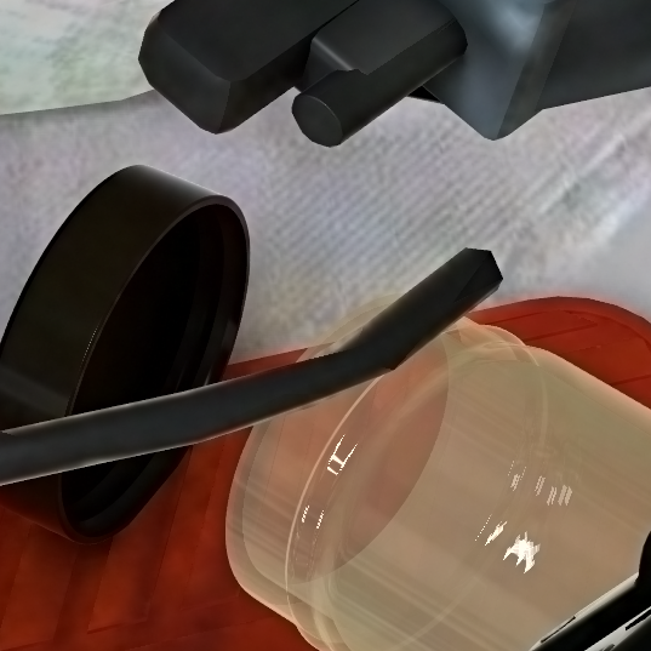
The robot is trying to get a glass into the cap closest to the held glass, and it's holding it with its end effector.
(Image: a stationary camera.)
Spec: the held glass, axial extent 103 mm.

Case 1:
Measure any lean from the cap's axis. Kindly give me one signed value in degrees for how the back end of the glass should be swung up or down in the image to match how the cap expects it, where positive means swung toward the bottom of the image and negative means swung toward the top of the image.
-6.7°

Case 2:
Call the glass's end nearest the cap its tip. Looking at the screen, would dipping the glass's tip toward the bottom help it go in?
Yes

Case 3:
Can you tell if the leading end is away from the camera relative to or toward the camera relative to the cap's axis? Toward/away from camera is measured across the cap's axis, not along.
Toward

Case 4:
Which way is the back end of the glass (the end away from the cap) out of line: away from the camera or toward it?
Toward it

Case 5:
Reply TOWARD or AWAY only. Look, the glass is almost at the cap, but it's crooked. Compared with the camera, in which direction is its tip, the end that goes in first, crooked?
AWAY
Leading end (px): (346, 449)
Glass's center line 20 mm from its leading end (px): (462, 520)
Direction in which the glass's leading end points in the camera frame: [-0.72, -0.44, 0.54]
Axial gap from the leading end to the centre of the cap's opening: 30.3 mm
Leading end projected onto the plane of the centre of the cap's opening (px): (143, 361)
